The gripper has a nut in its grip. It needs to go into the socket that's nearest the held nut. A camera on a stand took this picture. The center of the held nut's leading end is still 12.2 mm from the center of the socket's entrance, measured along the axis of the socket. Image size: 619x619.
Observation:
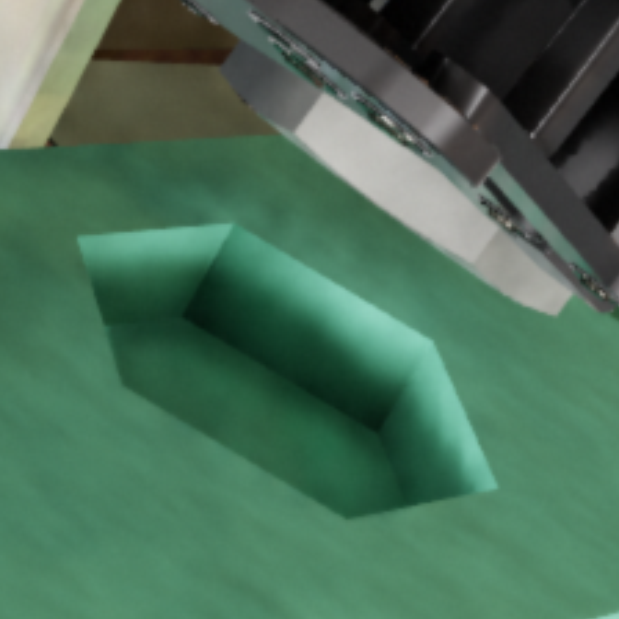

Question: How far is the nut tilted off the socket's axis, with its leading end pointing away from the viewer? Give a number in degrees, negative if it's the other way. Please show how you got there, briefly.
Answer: If it were straight, the nut would be seen about 66° from end-on
It's seen about 88° from end-on
Its tail end leans 88 - 66 = 22° away from the viewer, so its leading end points toward the viewer
=> -22
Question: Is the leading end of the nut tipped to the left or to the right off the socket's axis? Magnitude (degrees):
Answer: 6° left
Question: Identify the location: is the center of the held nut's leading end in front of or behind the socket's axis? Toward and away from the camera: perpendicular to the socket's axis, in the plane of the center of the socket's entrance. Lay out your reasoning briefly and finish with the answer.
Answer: Leading end at [381, 200], socket at [286, 362]
Gap along the axis ≈ 12.2 mm
Pushed straight in, it lands at [321, 303]
Its miss has a component of 67.6 px away from the viewer
Scale that way ≈ 5.02 px/mm
Offset = 67.6 / 5.02 = 13.5 mm
=> behind
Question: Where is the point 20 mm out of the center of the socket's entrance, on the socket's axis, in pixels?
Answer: [390, 183]
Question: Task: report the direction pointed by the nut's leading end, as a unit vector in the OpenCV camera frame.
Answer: [-0.59, 0.81, 0.00]
